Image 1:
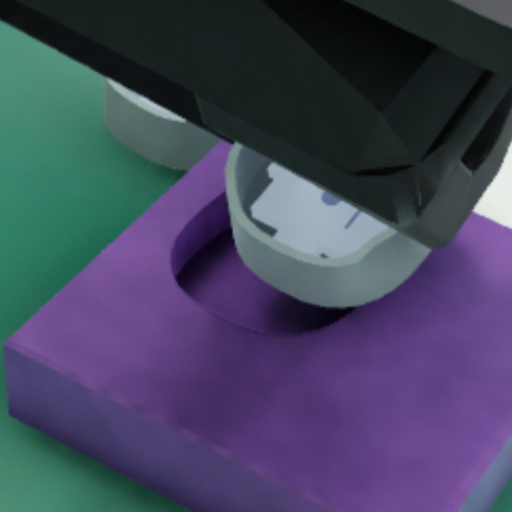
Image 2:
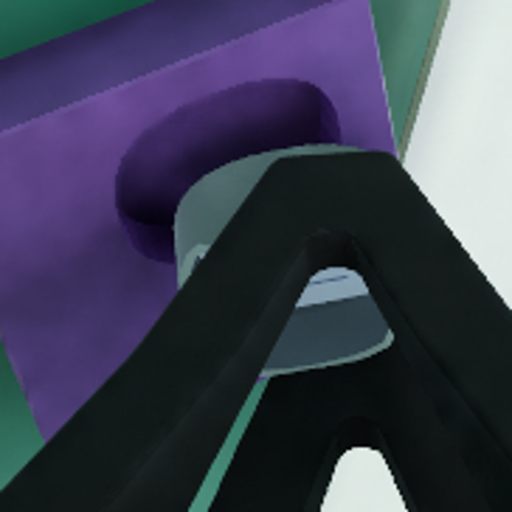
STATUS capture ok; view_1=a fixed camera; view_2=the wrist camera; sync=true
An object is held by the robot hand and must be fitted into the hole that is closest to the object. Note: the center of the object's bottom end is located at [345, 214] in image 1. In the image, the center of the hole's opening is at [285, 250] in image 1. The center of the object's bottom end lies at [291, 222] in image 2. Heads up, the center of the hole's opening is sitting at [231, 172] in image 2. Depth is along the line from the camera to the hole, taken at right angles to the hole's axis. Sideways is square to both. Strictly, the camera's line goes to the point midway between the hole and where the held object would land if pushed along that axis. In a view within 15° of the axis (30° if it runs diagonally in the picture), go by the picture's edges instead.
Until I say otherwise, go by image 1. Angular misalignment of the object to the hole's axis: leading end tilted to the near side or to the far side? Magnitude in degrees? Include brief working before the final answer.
Leading end at [345, 214]
10 mm back along its center line: [341, 166]
If it were straight, that would be at [352, 154]
The difference has a component of 10.9 px to the near side
At about 5.2 px/mm, that's 10.9 / 5.2 = 2.1 mm
Its tail end leans asin(2.1 / 10) = 12° that way, so its leading end points to the far side
=> 12° to the far side

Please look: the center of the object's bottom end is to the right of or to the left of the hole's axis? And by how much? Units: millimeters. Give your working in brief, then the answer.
Leading end at [345, 214], hole at [285, 250]
Gap along the axis ≈ 6.0 mm
Pushed straight in, it lands at [341, 248]
Its miss has a component of 55.2 px right
Scale that way ≈ 7.69 px/mm
Offset = 55.2 / 7.69 = 7.2 mm
=> 7.2 mm right

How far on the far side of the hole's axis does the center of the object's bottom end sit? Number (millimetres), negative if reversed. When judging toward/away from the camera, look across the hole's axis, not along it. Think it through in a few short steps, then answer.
Image 1: leading end at [345, 214], hole at [285, 250]
Image 2: leading end at [291, 222], hole at [231, 172]
Let g be the gap along the axis, d the offset away from image 1's camera, and s the offset to the right in image 1
s ≈ 7.2 mm
In image 1 it looks 5.3 mm out along the axis: 0.73 g + 0.68 d - 0.02 s = 5.3
In image 2 it looks 3.6 mm across the axis (right is positive): 0.95 d + 0.31 s = 3.6
Solving: g = 6.1 mm, d = 1.4 mm
=> 1.4
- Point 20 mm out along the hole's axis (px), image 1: [295, 130]
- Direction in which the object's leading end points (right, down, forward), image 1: [-0.01, 0.53, 0.85]
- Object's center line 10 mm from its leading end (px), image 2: [302, 284]
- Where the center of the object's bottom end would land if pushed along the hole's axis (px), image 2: [273, 191]
